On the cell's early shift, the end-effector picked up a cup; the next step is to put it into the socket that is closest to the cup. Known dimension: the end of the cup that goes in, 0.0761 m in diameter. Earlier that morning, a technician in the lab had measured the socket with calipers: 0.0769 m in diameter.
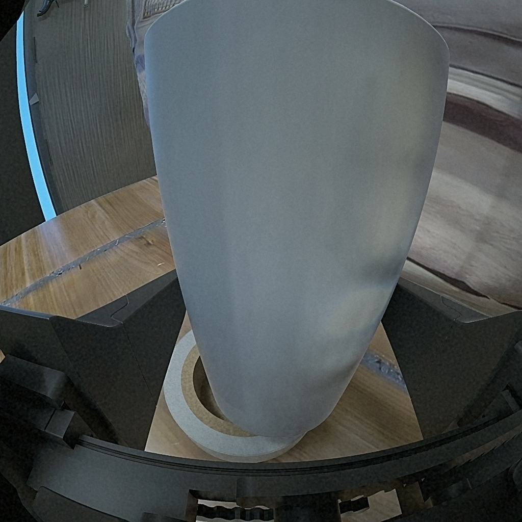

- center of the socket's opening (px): (245, 374)
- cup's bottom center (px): (276, 381)
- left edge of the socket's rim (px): (193, 368)
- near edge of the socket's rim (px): (239, 424)
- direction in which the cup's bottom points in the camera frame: [-0.02, 0.88, 0.48]
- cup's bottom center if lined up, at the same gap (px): (244, 346)
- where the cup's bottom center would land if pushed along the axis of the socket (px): (271, 404)

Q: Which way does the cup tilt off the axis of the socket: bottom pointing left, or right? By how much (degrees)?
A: right, 2 degrees

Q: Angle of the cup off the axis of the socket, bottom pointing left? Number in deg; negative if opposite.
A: -2

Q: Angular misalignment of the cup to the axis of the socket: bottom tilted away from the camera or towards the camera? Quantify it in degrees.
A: towards, 10 degrees

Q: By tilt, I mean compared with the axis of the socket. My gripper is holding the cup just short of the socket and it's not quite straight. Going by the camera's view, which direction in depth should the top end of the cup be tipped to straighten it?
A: Toward the camera

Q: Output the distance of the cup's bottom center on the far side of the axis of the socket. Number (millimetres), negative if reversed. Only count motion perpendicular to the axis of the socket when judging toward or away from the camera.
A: -22.1
